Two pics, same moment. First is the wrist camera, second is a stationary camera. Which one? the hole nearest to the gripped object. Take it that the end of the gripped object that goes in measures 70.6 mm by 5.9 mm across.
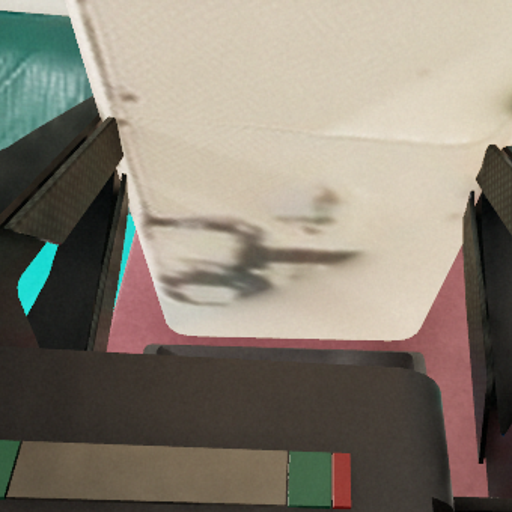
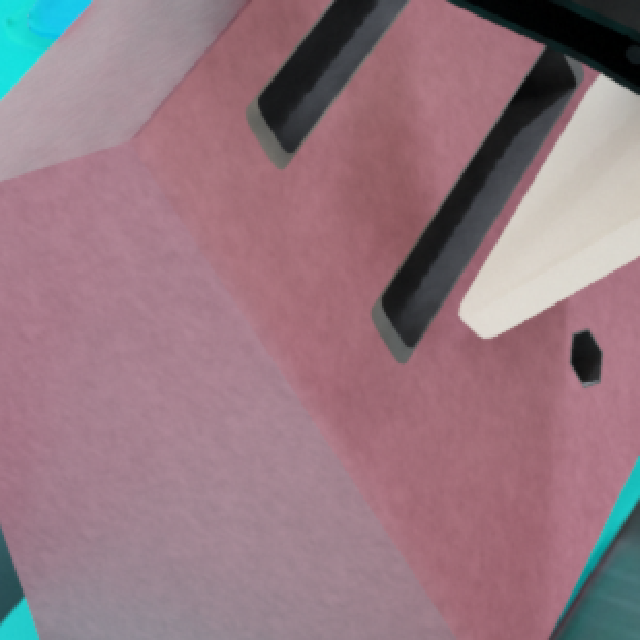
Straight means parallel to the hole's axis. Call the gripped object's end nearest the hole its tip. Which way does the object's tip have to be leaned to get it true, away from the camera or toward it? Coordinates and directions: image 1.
Toward
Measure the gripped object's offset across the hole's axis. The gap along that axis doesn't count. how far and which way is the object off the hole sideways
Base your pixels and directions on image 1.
1.8 mm right
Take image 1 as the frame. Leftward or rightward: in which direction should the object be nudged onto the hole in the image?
Leftward
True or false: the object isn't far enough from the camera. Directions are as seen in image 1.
False
